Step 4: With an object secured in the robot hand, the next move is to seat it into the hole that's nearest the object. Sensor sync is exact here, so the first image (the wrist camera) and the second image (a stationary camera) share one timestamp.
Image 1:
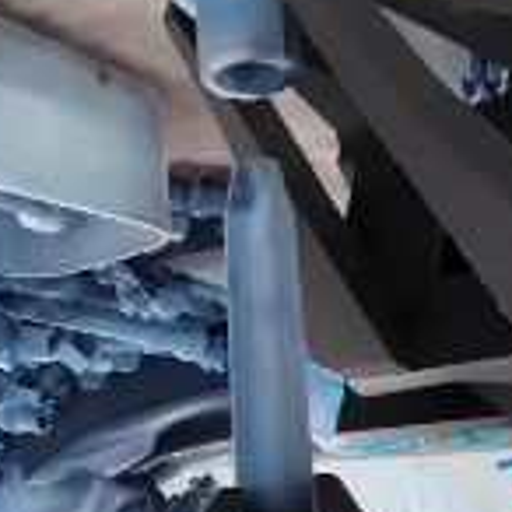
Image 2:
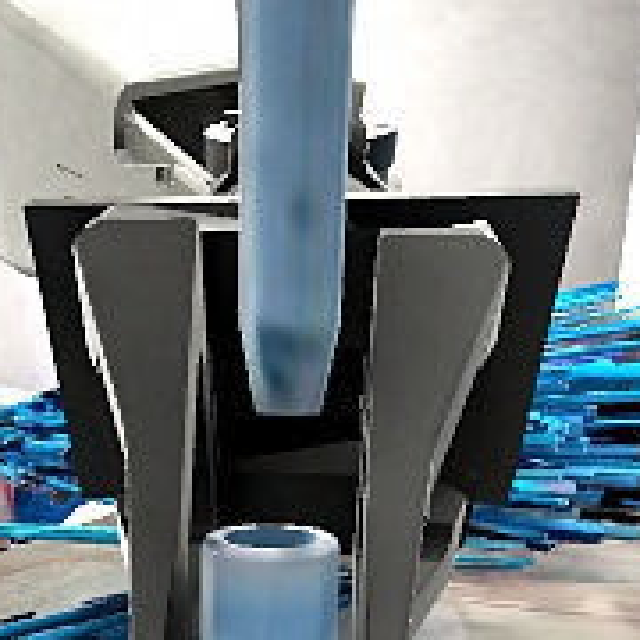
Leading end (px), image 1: (255, 165)
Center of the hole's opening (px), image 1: (249, 77)
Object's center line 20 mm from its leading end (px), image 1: (263, 296)
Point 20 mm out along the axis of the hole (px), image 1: (257, 203)
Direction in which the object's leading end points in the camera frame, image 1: [-0.05, -0.96, 0.29]
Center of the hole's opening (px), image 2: (270, 537)
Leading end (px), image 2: (287, 413)
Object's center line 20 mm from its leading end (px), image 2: (293, 206)
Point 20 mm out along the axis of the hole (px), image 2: (271, 345)
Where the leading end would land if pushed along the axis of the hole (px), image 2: (286, 534)
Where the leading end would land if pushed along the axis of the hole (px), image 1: (250, 85)
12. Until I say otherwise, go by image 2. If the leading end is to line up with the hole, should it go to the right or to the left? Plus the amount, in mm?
1.7 mm left
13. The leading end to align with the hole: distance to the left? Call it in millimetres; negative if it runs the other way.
+1.7
